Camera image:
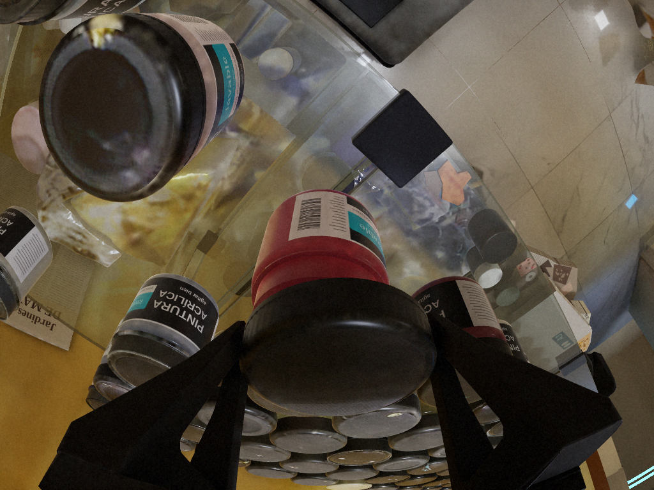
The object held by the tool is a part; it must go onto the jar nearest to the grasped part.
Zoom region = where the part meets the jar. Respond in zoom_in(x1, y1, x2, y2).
zoom_in(170, 120, 510, 460)
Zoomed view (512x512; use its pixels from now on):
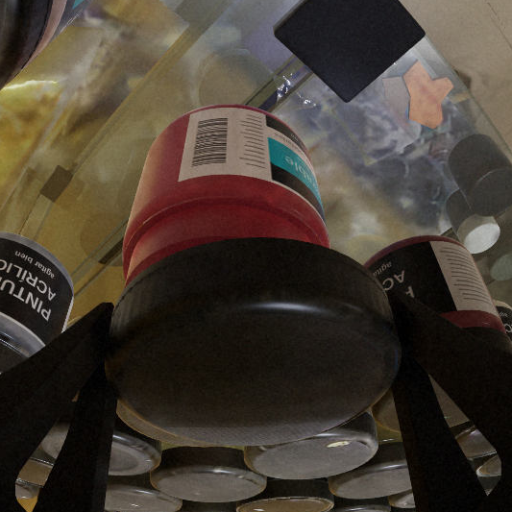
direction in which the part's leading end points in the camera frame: [-0.02, -0.59, 0.81]
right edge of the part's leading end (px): (386,333)

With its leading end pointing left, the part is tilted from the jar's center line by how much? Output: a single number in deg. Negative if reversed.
1
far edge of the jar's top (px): (226,365)
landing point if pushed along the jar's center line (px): (250,279)
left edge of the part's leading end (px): (113,339)
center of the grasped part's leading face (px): (252,340)
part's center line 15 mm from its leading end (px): (254,393)

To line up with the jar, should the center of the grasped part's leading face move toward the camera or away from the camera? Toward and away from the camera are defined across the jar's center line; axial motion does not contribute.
away
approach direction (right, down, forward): [0.00, -0.60, 0.80]
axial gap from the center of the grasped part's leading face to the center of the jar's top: 21 mm
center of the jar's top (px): (224,311)
